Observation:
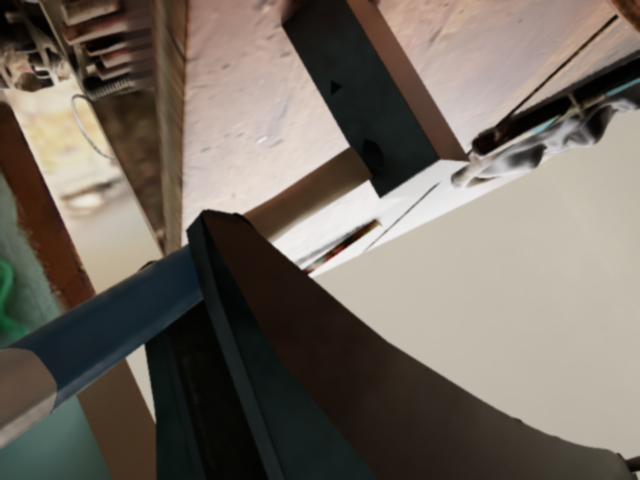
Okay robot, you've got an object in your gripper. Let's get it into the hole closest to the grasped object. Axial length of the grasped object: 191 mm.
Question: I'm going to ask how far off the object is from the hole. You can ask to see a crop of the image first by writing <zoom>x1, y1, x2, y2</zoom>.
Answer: <zoom>300, 100, 410, 210</zoom>
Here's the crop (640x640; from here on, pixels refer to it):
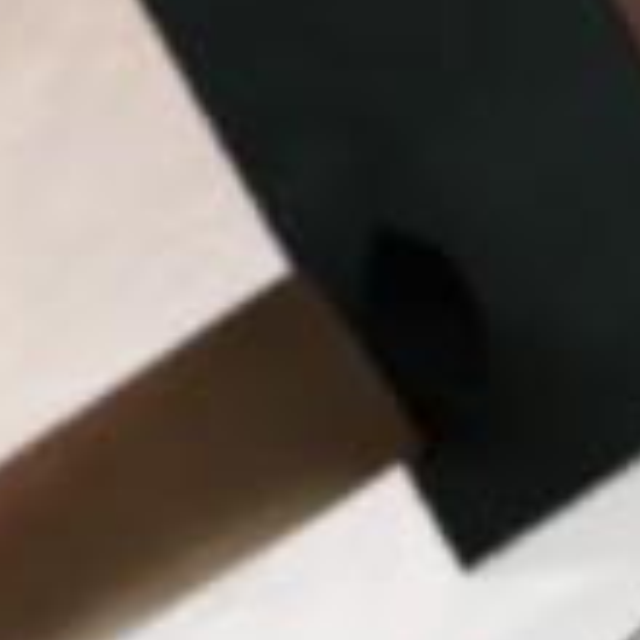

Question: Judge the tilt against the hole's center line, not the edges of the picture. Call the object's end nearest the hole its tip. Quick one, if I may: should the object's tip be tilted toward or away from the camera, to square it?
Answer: Toward

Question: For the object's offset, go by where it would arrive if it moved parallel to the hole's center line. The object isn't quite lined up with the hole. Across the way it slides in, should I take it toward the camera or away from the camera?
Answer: toward

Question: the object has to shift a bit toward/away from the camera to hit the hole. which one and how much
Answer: toward, 3.4 mm

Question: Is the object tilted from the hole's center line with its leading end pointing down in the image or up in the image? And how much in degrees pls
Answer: up, 10.9 deg

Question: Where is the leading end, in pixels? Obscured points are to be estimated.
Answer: (361, 356)

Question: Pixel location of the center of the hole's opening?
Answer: (427, 317)

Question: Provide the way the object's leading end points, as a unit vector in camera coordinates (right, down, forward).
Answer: [0.34, -0.30, 0.89]

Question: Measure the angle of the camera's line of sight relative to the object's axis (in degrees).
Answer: 19.0 deg

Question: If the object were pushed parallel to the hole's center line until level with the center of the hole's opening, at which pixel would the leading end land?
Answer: (373, 357)

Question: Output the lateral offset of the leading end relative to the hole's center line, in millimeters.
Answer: 4.3 mm
